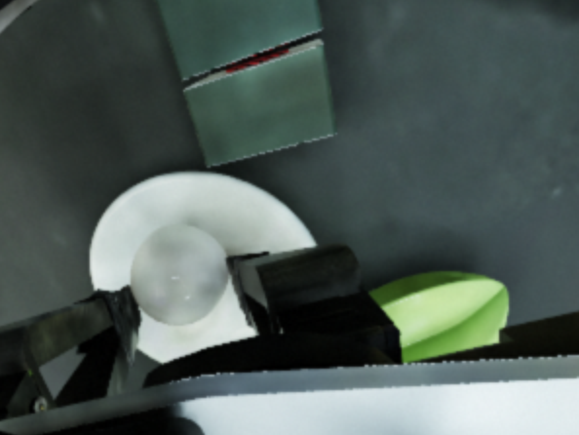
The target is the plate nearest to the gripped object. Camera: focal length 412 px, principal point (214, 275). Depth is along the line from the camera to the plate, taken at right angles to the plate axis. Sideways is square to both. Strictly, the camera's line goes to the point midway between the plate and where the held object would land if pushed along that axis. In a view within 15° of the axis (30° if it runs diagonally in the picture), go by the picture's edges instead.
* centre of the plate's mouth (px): (200, 290)
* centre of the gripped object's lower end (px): (183, 266)
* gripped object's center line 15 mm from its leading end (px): (174, 286)
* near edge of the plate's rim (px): (245, 199)
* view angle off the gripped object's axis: 33°
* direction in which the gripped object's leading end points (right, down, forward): [0.16, -0.51, 0.84]
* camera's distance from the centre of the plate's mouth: 17.2 cm
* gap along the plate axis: 0.0015 m
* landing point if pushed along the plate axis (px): (184, 265)
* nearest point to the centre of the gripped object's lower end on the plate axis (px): (200, 292)
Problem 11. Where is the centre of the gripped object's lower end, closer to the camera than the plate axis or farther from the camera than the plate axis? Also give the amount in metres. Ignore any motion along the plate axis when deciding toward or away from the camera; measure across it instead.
0.0082 m closer
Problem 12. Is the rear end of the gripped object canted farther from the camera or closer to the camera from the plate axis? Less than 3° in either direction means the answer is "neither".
neither
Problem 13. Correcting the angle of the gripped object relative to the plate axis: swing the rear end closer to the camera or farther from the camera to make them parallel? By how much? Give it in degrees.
1° farther
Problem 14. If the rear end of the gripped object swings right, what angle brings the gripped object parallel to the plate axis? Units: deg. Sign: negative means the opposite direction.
-2
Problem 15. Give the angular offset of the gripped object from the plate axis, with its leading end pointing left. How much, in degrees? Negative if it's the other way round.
2
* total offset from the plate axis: 0.0134 m
